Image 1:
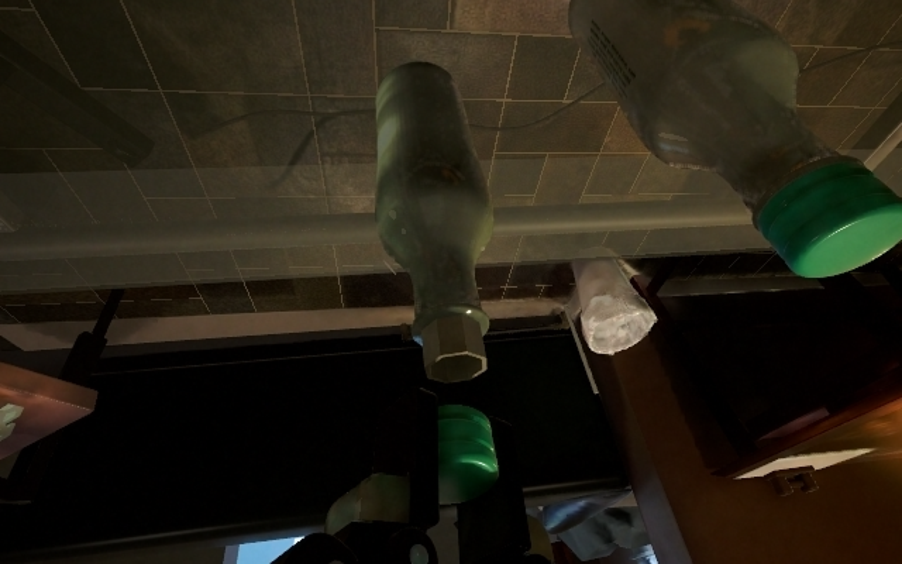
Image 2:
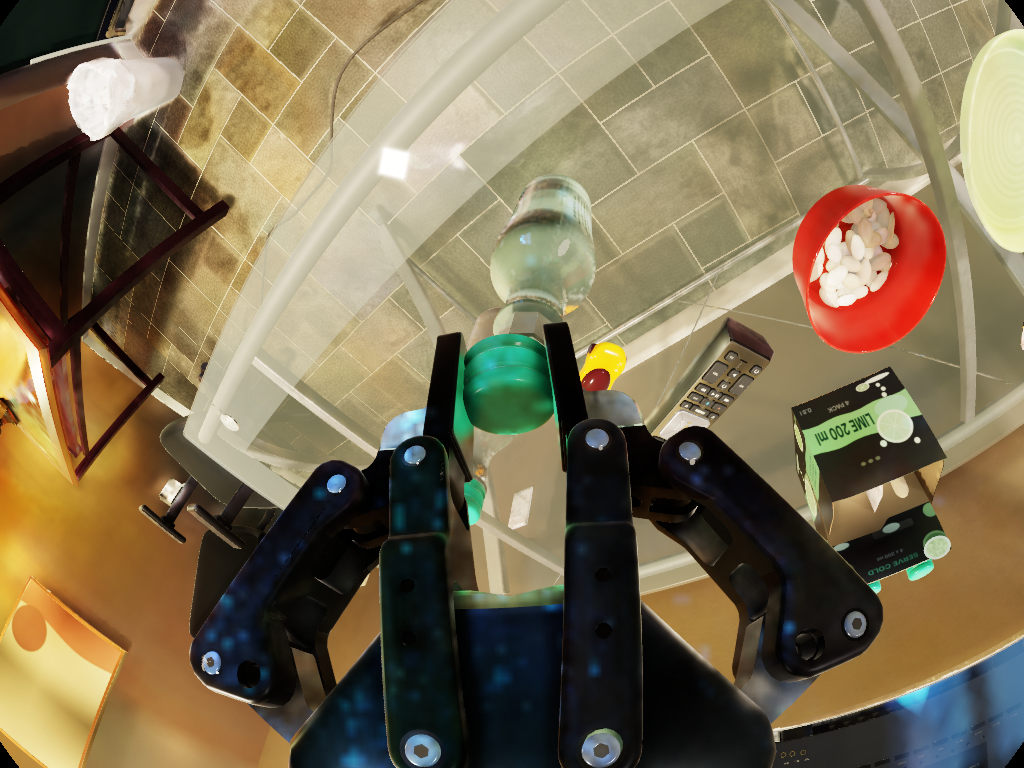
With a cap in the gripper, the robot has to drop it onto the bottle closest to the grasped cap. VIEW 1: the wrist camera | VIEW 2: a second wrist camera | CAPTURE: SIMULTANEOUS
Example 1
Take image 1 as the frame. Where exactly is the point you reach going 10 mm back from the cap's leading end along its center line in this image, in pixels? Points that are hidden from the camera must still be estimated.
(451, 460)

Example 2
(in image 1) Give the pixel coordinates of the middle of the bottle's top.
(456, 368)

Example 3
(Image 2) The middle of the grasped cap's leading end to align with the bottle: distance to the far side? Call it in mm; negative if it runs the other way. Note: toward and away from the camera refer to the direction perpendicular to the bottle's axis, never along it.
+8.4

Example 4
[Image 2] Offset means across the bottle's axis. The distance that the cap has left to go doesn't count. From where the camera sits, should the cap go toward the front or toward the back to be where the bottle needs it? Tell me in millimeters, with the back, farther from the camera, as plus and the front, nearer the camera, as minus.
+8.4 mm

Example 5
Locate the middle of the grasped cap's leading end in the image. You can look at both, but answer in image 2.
(507, 365)

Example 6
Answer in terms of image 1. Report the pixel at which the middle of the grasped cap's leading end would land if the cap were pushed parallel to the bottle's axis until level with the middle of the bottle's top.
(442, 381)

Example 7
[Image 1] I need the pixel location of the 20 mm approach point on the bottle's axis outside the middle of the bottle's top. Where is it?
(465, 431)

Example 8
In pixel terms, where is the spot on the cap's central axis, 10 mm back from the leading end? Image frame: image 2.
(508, 391)

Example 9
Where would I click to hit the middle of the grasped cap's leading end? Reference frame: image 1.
(448, 430)

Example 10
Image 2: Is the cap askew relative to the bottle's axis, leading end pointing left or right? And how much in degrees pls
12° left

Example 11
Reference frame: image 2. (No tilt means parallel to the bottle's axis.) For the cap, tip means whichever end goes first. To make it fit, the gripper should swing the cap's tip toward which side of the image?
Right

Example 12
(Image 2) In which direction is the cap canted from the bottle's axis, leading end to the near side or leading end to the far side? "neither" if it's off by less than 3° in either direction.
Near side

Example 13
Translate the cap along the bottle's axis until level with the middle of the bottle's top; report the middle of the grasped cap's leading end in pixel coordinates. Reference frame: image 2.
(515, 333)

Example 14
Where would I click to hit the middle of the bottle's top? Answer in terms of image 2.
(524, 357)

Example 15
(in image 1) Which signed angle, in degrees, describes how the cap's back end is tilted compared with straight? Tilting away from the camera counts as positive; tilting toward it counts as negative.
-14°

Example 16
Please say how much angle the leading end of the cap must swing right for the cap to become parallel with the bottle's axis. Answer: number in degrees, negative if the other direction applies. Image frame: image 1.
0

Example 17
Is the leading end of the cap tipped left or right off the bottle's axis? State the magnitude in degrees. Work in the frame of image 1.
0°
